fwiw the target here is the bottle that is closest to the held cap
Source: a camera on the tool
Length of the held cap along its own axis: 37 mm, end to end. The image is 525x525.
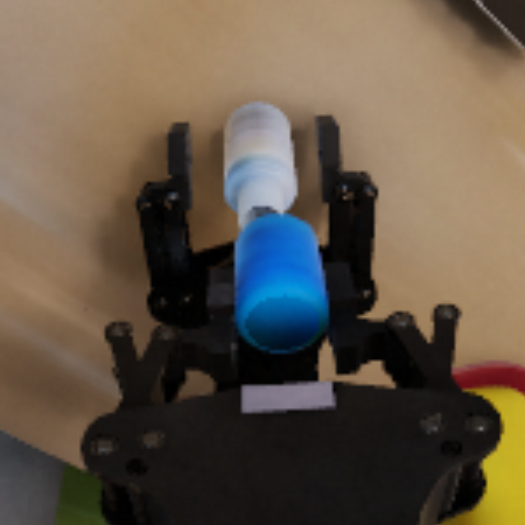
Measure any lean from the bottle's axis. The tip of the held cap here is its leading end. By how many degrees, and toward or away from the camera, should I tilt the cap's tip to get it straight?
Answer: 8.2 degrees, toward the camera.
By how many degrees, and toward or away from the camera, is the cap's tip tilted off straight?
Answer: 8.2 degrees, away from the camera.
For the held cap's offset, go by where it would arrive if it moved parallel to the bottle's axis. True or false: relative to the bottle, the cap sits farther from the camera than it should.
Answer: False
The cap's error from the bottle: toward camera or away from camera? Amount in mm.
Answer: Toward camera, 4.4 mm.
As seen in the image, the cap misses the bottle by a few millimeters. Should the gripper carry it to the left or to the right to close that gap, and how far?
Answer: To the left, 4.4 mm
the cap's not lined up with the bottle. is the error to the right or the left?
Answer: to the right
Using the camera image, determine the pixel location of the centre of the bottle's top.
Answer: (261, 221)
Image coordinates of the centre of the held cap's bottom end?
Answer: (276, 248)
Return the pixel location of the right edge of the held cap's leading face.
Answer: (317, 245)
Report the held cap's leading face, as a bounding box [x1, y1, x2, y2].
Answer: [235, 213, 317, 280]
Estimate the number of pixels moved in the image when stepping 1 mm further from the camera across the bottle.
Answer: 2.2
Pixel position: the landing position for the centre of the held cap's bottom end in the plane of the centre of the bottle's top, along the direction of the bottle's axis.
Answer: (274, 210)
